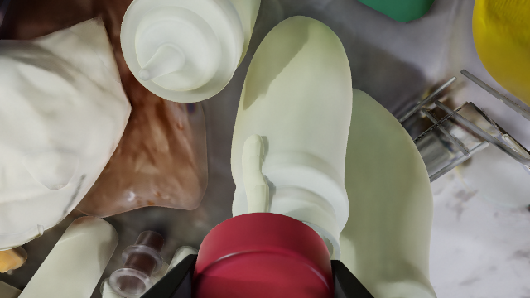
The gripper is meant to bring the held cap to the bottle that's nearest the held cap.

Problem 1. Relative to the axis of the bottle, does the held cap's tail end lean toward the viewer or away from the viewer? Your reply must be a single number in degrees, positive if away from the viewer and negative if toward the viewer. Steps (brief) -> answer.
Leading end at (263, 263)
10 mm back along its center line: (262, 292)
If it were straight, that would be at (262, 293)
The difference has a component of 0.9 px toward the viewer
At about 2.45 px/mm, that's 0.9 / 2.45 = 0.4 mm
Its tail end leans asin(0.4 / 10) = 2° that way, so its leading end points away from the viewer
So: -2
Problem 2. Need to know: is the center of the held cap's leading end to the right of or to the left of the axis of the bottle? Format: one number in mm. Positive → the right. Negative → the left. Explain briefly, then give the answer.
Leading end at (263, 263), bottle at (289, 256)
Gap along the axis ≈ 13.7 mm
Pushed straight on, it lands at (265, 230)
Its miss has a component of 24.3 px to the left
Scale that way ≈ 3.03 px/mm
Offset = 24.3 / 3.03 = 8.0 mm
So: -8.0
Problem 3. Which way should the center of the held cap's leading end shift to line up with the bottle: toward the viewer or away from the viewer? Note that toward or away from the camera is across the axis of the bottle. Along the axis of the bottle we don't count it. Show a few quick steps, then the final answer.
Leading end at (263, 263), bottle at (289, 256)
Gap along the axis ≈ 13.7 mm
Pushed straight on, it lands at (265, 230)
Its miss has a component of 25.8 px toward the viewer
Scale that way ≈ 2.19 px/mm
Offset = 25.8 / 2.19 = 11.8 mm
So: away
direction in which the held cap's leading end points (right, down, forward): [0.04, -0.49, 0.87]
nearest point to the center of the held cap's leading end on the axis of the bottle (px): (290, 291)
